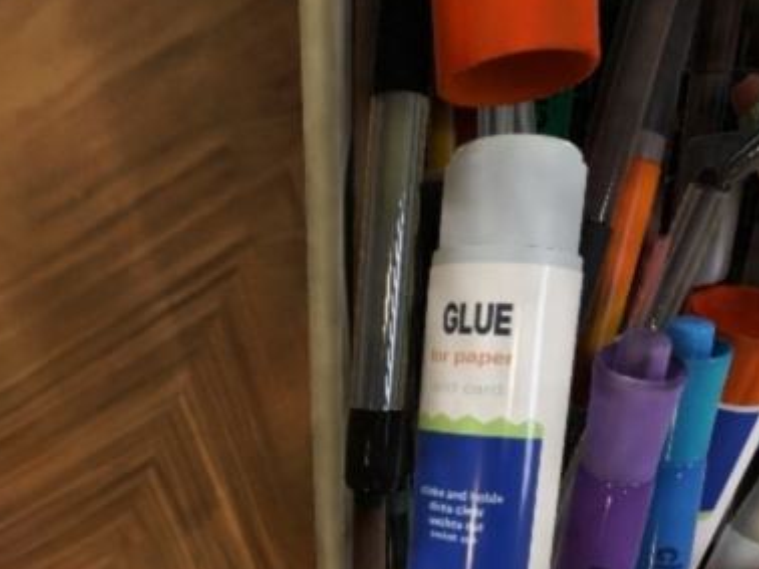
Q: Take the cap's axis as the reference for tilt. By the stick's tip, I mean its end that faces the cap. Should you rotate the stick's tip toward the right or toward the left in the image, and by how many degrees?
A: Toward the left, 9°
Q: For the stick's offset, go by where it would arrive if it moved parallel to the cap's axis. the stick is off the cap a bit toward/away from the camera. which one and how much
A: toward, 3 mm
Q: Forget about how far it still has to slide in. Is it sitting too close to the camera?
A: Yes
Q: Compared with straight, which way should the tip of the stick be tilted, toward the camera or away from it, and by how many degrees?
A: Toward the camera, 3°
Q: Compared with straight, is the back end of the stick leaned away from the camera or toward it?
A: Toward the camera
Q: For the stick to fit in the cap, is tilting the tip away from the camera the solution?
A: No
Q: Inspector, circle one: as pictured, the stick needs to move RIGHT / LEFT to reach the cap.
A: Right
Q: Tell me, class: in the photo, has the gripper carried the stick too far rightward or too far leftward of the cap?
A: It has carried it too far leftward.
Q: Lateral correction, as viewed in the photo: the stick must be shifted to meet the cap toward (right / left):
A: Right
